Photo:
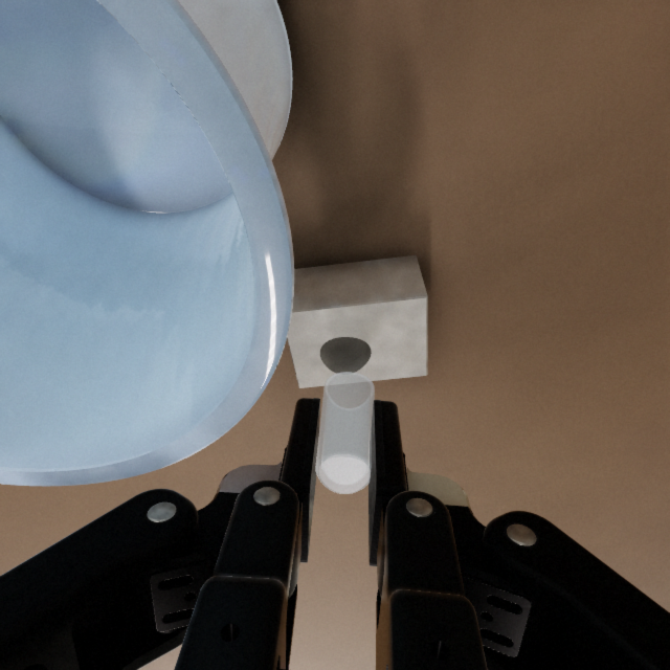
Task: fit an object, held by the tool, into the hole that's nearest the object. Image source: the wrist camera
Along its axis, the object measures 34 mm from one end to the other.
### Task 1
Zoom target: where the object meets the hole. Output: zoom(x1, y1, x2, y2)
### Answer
zoom(230, 300, 450, 520)
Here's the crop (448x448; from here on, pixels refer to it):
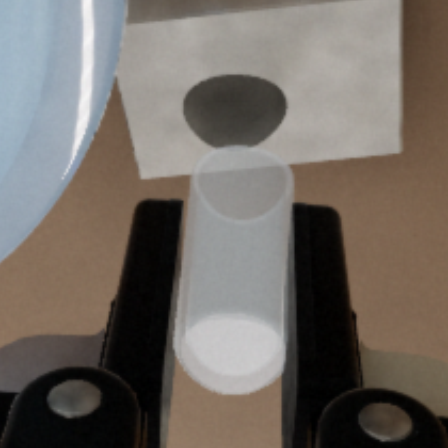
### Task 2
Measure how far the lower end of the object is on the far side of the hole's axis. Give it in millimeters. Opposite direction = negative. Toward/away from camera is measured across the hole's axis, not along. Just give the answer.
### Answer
0.4
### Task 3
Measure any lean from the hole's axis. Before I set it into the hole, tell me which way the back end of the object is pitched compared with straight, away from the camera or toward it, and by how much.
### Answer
Toward the camera by 8°
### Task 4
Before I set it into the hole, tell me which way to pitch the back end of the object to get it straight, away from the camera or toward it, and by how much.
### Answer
Away from the camera by 8°
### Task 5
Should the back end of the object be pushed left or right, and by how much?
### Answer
Right, 4°
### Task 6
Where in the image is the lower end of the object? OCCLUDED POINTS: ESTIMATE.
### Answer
(242, 184)
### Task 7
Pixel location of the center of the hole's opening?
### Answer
(234, 112)
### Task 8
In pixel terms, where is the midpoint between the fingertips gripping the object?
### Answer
(234, 266)
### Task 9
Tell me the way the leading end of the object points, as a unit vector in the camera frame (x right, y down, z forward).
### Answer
[0.06, -0.53, 0.85]
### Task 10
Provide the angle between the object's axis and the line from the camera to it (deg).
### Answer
38°
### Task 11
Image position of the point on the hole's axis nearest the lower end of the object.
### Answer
(238, 182)
